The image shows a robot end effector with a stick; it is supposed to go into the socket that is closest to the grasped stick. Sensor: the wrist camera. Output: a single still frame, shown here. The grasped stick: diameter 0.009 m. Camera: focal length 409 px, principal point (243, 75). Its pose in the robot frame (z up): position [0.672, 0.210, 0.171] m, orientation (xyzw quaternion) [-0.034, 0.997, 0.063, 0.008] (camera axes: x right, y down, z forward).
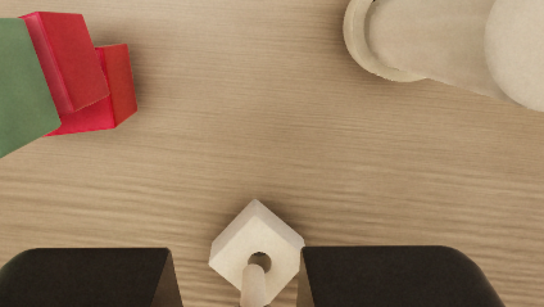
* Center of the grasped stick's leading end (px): (253, 274)
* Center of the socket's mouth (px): (259, 263)
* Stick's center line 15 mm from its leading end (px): (253, 298)
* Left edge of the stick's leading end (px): (242, 274)
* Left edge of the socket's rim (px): (247, 263)
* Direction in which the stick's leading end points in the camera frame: [0.03, -0.12, 0.99]
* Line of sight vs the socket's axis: 32°
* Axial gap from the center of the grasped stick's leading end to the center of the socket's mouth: 2 mm
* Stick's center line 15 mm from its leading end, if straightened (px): (253, 299)
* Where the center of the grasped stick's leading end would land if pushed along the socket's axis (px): (253, 271)

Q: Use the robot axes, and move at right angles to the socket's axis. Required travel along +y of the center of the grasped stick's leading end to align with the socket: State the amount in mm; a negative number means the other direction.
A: -3

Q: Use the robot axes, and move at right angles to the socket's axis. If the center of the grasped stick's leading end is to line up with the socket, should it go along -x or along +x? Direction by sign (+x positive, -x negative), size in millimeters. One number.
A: -2

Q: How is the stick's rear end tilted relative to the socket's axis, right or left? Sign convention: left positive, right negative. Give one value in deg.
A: 1

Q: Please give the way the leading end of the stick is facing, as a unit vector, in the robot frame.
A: [-0.01, 0.01, -1.00]

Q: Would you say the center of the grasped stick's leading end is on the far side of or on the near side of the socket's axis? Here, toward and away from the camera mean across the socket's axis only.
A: Far side

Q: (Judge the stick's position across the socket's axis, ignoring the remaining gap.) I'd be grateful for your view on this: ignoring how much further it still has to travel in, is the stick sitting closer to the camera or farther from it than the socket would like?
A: farther

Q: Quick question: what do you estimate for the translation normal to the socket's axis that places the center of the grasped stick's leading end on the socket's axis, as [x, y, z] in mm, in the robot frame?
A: [-2.4, -3.5, 0.0]

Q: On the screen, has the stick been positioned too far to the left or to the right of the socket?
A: It has been positioned too far to the left.

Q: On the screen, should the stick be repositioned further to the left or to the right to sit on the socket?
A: It should be repositioned further to the right.

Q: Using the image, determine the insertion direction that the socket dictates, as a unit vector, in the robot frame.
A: [0.00, 0.00, -1.00]
